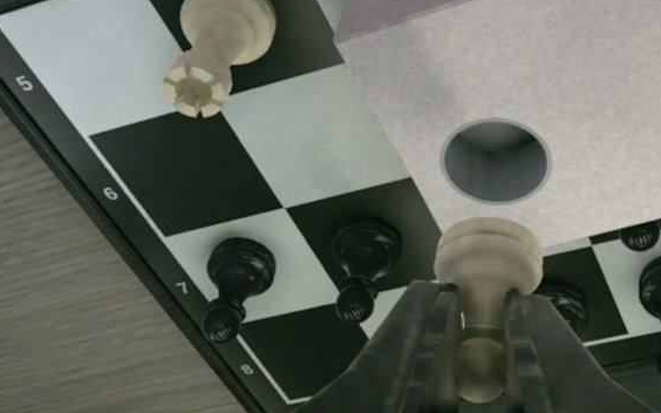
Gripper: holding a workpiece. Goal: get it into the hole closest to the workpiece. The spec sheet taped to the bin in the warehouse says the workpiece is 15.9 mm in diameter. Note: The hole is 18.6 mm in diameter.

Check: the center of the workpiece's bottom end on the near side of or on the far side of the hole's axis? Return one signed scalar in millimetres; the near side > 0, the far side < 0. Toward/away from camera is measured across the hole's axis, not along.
9.9
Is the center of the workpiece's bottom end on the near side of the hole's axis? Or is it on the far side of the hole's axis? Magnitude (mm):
9.9 mm to the near side
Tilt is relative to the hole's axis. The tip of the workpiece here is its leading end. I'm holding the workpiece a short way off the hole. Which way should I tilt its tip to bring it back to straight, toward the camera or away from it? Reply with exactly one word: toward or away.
away
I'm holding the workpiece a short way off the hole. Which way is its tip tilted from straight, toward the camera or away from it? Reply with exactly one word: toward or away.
toward
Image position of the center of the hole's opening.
[495, 163]
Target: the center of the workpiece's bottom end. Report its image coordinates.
[490, 246]
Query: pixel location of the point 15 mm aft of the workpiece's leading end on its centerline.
[483, 333]
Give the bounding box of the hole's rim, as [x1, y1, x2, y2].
[444, 121, 547, 201]
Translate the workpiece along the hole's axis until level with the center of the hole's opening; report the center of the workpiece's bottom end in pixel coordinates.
[501, 119]
